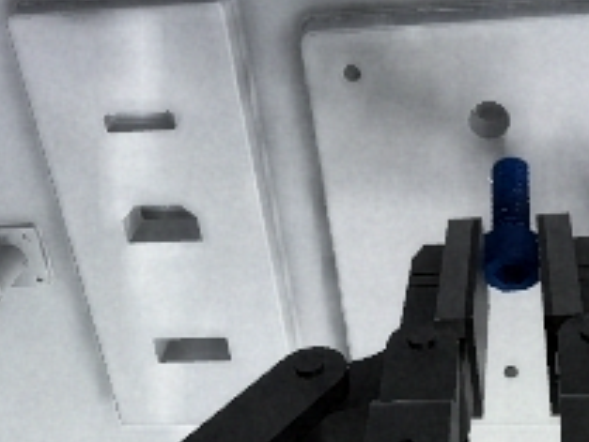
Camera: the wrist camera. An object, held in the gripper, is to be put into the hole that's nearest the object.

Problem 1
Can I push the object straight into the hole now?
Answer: Not yet. Tilt the object's back end 2.7° to the left and 21.2° toward the viewer, pivoting on its leading end. Move the object 5 mm to the left and 8 mm toward the viewer. Then slide it straight in.
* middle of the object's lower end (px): (510, 168)
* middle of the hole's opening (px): (488, 120)
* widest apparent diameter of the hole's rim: 41 px
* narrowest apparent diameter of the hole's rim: 36 px
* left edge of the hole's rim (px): (468, 119)
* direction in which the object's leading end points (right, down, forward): [0.04, -0.74, 0.67]
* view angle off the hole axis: 25.7°
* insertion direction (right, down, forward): [0.09, -0.44, 0.89]
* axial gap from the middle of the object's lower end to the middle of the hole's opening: 6 mm
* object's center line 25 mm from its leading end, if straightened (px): (508, 227)
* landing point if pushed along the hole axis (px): (510, 155)
